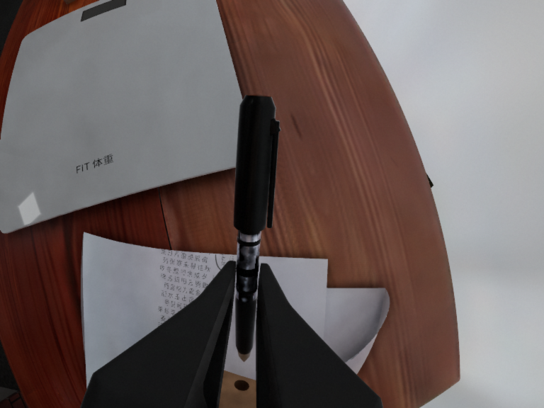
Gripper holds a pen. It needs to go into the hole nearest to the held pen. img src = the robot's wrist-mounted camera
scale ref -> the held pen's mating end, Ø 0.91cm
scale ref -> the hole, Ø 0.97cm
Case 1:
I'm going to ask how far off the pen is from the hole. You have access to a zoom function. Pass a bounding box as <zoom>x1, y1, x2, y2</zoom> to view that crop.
<zoom>160, 298, 270, 408</zoom>
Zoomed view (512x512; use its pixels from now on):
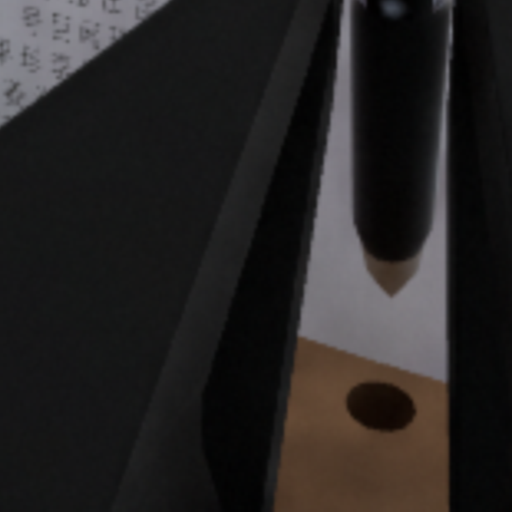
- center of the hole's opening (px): (380, 406)
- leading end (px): (391, 298)
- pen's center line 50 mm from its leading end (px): (398, 44)
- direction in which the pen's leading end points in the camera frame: [-0.09, 0.91, 0.41]
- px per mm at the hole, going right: 7.3
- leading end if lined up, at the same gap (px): (410, 300)
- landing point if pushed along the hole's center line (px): (362, 404)

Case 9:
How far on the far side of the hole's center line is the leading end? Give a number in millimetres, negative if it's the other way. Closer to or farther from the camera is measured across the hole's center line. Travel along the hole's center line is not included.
-1

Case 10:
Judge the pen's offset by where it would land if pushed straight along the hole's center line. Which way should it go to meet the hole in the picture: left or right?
Right

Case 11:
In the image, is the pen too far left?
Yes

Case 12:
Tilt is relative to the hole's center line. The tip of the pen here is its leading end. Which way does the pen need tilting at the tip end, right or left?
Left

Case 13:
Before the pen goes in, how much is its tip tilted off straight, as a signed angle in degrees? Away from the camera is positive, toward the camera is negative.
+17°

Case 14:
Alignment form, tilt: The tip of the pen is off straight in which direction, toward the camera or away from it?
The tip is off straight by 17° away from the camera.
